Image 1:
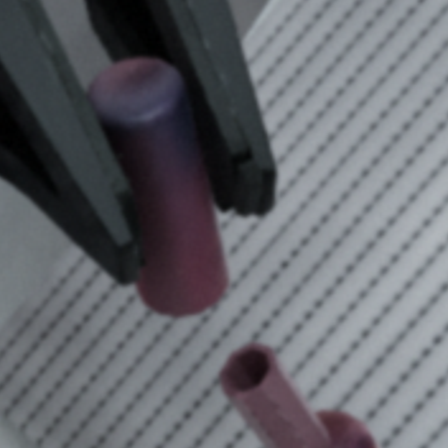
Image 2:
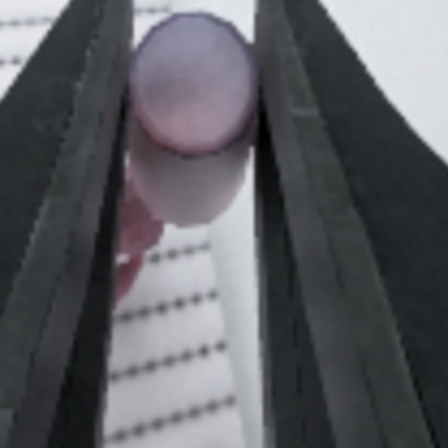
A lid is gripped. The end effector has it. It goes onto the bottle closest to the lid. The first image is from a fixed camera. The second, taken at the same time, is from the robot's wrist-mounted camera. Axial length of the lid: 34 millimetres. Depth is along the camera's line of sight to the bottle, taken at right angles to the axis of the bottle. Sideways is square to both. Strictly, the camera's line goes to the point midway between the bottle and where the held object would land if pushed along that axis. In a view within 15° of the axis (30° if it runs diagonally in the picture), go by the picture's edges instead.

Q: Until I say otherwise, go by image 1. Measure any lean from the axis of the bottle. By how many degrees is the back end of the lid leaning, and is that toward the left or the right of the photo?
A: 17°, toward the right.

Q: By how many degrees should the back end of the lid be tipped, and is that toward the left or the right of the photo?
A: 17°, toward the left.

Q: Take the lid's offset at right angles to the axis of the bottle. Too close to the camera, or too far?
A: Too close.
